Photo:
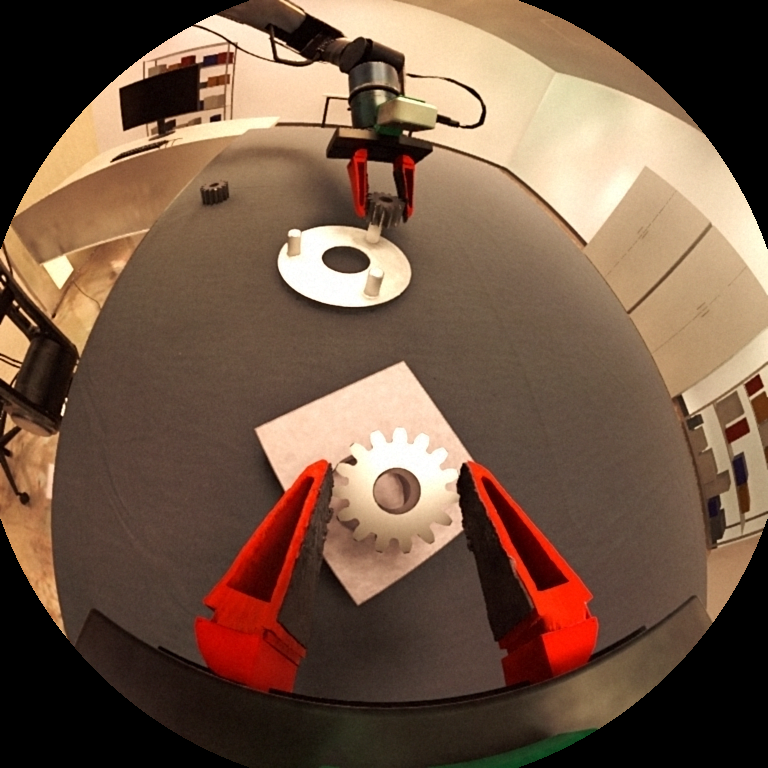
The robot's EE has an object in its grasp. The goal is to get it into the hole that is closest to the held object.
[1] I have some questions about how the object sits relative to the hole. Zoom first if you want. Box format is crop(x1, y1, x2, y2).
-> crop(300, 430, 470, 600)
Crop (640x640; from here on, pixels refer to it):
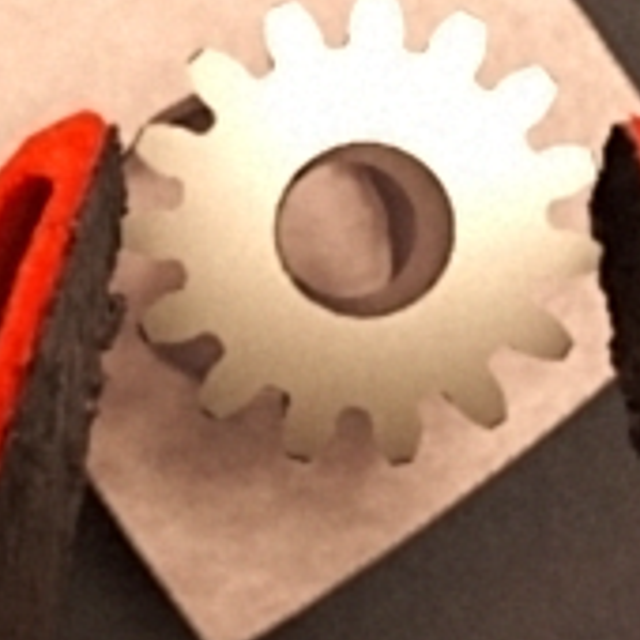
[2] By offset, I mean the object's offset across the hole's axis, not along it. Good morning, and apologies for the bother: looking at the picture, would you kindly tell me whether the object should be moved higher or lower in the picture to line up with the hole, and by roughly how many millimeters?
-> Higher, by 3.0 mm
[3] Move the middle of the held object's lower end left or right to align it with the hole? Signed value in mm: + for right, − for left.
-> -2.9
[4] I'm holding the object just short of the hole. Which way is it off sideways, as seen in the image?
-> Right.
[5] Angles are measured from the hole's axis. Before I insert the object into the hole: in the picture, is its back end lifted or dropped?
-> Dropped
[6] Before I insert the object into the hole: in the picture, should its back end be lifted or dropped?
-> Lifted
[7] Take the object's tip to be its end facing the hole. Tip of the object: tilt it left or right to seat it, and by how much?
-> Left by 11°
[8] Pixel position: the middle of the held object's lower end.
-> [347, 229]
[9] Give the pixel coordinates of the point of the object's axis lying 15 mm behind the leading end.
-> [357, 228]
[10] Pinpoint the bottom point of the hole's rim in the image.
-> [264, 397]
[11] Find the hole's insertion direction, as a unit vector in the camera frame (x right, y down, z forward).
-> [-0.23, 0.47, 0.85]
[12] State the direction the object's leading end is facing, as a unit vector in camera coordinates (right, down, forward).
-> [-0.03, 0.37, 0.93]
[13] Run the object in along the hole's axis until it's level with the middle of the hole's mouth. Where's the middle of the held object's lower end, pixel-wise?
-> [286, 257]
